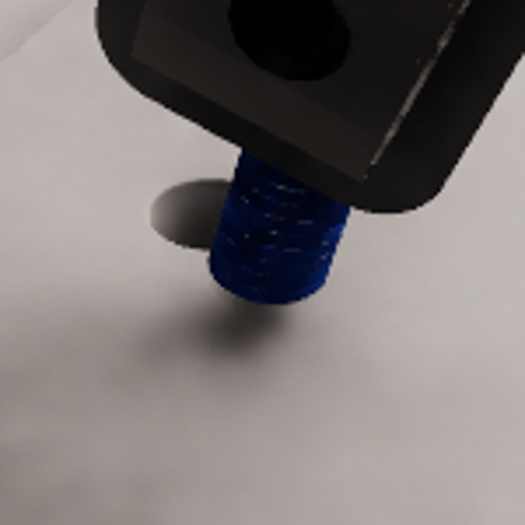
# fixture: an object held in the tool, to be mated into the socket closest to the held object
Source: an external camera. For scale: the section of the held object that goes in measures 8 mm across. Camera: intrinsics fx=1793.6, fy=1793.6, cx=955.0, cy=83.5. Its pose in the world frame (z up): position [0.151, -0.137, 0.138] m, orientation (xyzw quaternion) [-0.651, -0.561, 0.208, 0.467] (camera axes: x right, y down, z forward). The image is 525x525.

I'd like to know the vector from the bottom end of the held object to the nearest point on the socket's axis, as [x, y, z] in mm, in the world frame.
[-11.0, -3.8, 0.0]
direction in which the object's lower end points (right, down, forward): [-0.42, 0.78, 0.47]
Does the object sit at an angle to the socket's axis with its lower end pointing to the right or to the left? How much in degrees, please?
left, 9°
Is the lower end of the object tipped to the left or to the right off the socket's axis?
left
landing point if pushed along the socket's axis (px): [263, 306]
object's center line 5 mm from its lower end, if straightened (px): [272, 213]
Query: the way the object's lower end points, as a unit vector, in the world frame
[-0.08, -0.16, -0.98]
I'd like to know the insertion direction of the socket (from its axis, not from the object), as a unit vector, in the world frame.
[0.00, 0.00, -1.00]
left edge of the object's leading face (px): [206, 261]
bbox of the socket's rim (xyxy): [149, 178, 276, 249]
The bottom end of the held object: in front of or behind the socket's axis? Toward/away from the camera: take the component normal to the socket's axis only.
in front
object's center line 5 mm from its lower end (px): [284, 217]
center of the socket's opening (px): [213, 213]
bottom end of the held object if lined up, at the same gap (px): [215, 177]
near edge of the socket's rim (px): [210, 249]
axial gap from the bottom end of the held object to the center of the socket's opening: 3.3 mm
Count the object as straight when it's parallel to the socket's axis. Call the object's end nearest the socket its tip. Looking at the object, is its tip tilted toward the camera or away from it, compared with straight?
away
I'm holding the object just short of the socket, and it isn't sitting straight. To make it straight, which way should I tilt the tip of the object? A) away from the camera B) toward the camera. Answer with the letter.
B
